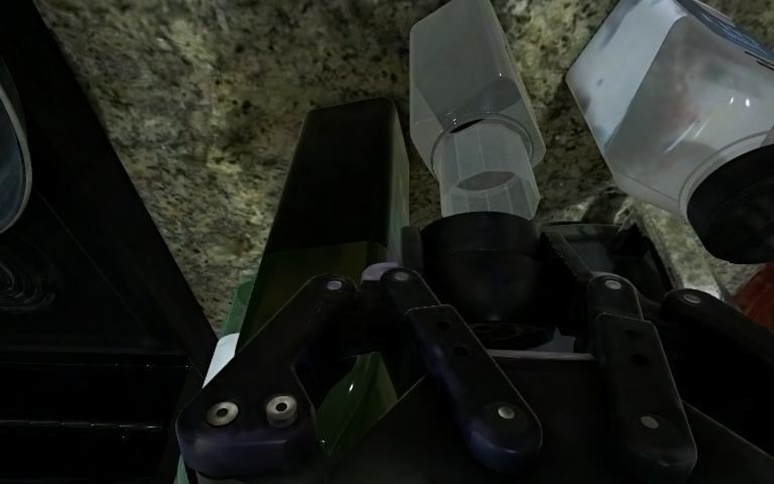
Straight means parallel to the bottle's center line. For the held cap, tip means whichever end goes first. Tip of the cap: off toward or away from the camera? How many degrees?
Toward, 16.4°
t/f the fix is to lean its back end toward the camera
true
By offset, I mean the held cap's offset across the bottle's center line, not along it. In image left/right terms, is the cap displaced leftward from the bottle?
Yes
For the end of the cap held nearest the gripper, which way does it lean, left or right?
left
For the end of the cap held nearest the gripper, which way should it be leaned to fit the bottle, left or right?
right
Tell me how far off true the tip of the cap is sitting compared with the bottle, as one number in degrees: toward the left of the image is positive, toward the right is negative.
-3.7°
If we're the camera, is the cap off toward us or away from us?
toward us
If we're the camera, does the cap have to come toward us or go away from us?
away from us
